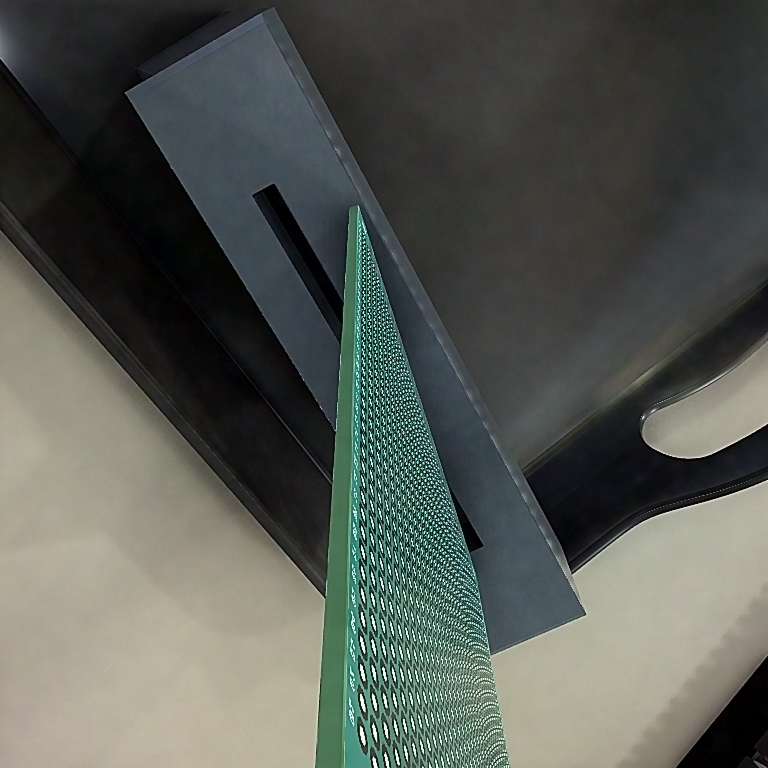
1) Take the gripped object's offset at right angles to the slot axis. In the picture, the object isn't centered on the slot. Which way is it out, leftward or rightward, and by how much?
Rightward, 7 mm

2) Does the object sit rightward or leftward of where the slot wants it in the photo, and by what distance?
Rightward, 7 mm

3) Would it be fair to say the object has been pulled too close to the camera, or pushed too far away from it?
pushed

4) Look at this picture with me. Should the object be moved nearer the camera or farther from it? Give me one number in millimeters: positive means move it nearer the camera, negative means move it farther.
+5 mm

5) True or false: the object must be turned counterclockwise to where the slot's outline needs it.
True

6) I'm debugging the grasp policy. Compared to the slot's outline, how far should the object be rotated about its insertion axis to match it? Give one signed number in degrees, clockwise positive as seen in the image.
-10.9°

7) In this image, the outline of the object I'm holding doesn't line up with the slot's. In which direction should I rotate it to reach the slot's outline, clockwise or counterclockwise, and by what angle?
Counterclockwise, 10.9°.
